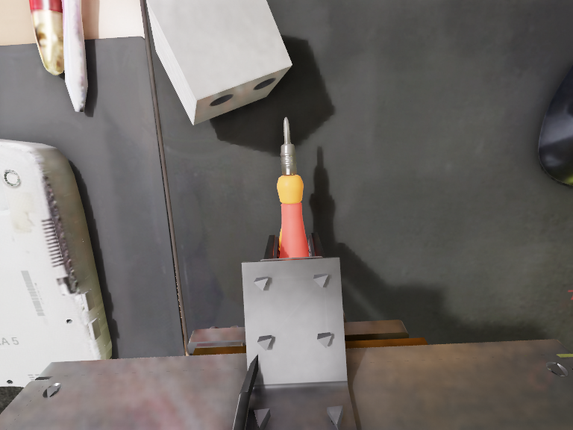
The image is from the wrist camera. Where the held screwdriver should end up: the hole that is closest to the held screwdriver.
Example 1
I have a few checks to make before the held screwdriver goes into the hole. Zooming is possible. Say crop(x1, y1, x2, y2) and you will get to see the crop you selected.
crop(210, 40, 370, 200)
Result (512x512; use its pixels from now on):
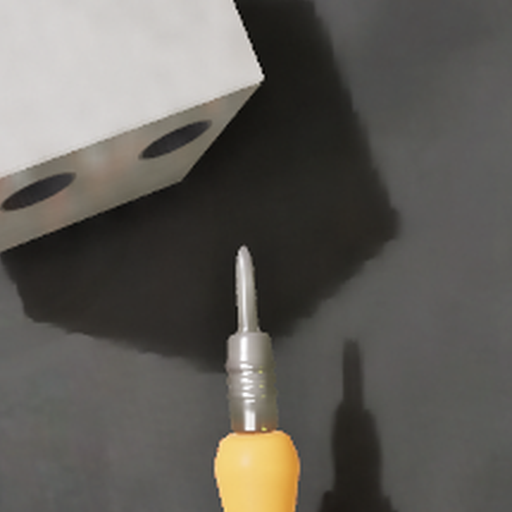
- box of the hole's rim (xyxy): [141, 121, 209, 158]
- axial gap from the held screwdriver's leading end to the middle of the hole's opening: 22 mm
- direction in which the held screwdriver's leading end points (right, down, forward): [-0.07, -0.98, -0.21]
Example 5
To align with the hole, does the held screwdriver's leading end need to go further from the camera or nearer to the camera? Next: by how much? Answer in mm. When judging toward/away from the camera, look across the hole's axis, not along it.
0 mm
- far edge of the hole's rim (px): (178,148)
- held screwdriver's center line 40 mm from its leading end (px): (256,458)
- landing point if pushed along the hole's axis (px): (194,130)
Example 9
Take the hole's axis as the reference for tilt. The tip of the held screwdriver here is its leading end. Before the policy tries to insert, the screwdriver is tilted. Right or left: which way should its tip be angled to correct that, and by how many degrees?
Left, 20 degrees
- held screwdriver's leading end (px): (243,246)
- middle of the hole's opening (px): (175,140)
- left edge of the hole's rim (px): (141,157)
